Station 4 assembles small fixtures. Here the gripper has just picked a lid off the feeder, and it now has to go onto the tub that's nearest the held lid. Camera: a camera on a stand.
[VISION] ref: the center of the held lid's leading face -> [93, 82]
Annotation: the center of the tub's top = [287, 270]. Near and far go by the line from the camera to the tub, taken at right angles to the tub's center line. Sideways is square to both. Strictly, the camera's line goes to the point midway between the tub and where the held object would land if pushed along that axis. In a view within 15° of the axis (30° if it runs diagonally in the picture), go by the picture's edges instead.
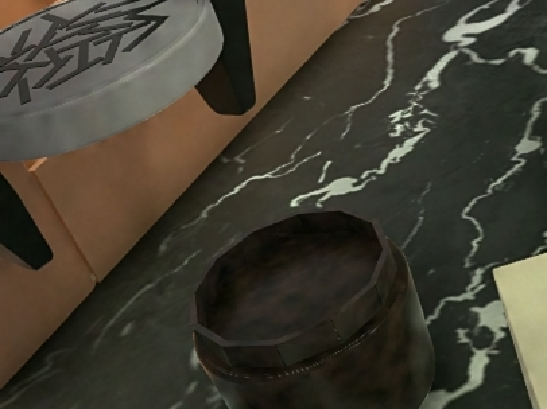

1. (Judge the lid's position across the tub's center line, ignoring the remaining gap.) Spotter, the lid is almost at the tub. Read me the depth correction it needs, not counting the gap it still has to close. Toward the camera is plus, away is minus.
+9.2 mm

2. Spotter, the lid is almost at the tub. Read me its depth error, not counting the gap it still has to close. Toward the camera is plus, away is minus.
-9.2 mm

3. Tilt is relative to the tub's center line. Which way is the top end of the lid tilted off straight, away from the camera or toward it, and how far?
Toward the camera, 2.9 degrees

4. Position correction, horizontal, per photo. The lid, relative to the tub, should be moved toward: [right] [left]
Right
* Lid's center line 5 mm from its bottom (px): [80, 57]
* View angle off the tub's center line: 56.0°
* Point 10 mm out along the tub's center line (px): [269, 231]
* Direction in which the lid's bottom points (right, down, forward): [0.23, 0.79, 0.56]
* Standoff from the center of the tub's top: 47.7 mm
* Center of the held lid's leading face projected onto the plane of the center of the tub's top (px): [201, 285]
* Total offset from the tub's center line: 18.9 mm
